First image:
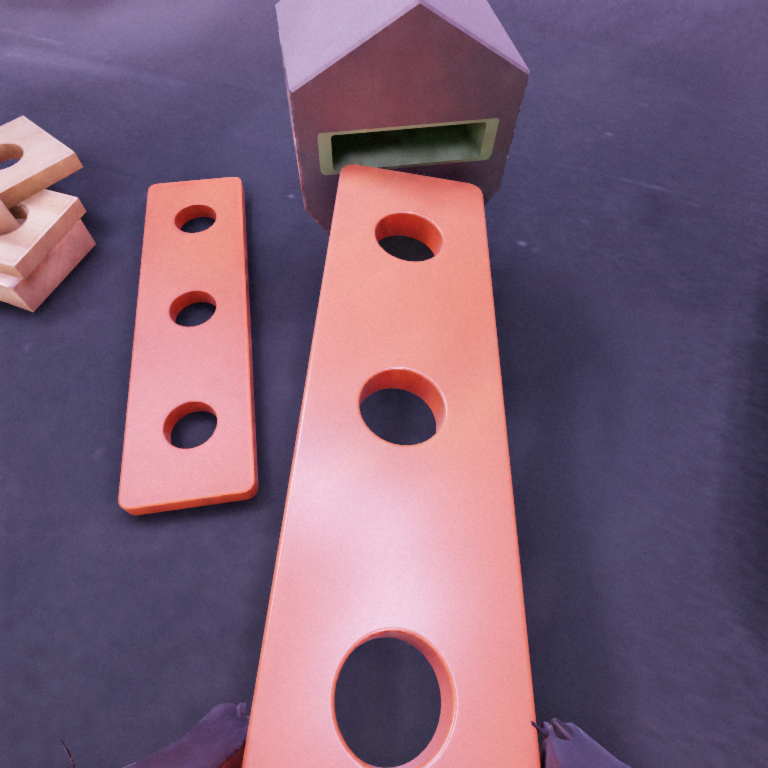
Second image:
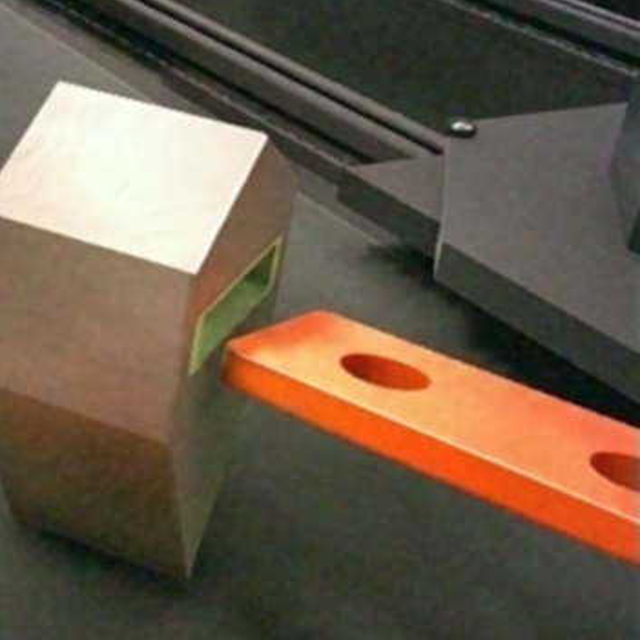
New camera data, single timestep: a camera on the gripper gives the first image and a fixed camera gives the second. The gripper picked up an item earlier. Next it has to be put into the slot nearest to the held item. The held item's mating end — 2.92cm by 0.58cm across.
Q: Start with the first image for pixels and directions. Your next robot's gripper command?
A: Swing the item's tail end 12 degrees to the right and 6 degrees away from the viewer, pivoting on its leading end. Turn it 7 degrees anticlockwise, as seen from its tail end. Shift the item 0.0021 m to the right and 0.0042 m toward the viewer. Then push it straight in.
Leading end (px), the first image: (410, 184)
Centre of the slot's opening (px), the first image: (408, 147)
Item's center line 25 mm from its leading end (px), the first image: (407, 272)
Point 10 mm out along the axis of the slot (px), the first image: (419, 178)
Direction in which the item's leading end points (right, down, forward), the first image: [0.05, -0.84, 0.54]
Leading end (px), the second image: (267, 342)
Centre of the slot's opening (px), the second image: (238, 302)
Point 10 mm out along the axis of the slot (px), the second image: (302, 321)
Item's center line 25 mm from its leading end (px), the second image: (422, 406)
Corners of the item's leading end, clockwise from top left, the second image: (219, 343), (318, 307), (310, 342), (211, 381)
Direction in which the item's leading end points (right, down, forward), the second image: [-0.76, -0.33, 0.56]
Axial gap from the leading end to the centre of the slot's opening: 0.0056 m
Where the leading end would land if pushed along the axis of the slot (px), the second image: (231, 331)
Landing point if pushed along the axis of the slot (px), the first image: (404, 167)
